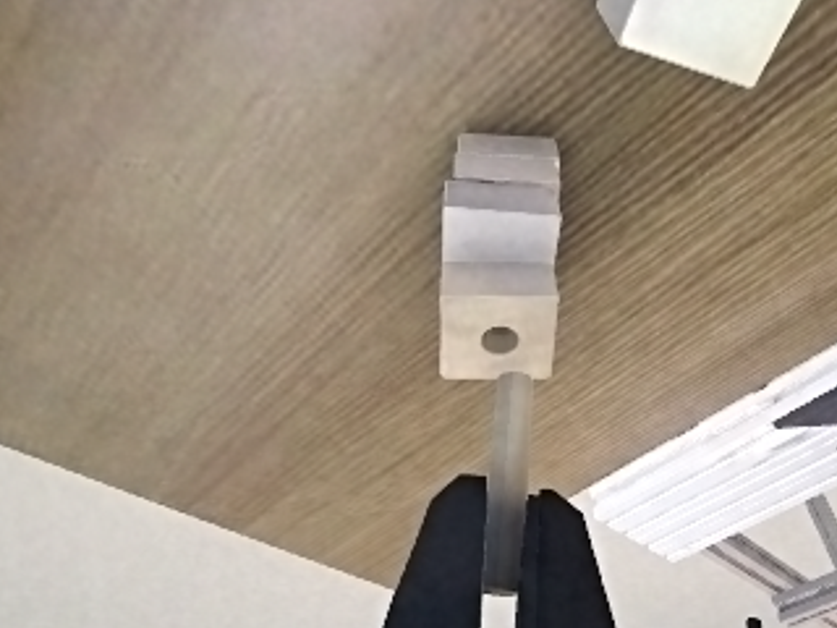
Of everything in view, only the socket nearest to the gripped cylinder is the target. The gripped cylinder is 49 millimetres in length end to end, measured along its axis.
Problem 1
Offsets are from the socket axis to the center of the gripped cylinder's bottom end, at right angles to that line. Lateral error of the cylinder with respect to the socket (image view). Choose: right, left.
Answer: Right
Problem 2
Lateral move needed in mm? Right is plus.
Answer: -3.4 mm
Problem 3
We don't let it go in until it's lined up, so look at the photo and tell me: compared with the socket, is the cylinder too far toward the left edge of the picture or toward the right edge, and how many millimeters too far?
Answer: Toward the right edge, 3.4 mm
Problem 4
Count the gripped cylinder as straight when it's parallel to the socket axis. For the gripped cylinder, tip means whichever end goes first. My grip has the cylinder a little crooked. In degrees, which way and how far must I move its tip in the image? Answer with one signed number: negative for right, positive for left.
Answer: 7°
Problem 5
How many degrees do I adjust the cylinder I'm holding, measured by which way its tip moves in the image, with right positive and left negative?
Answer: -7°
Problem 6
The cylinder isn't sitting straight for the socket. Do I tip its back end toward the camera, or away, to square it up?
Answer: Toward
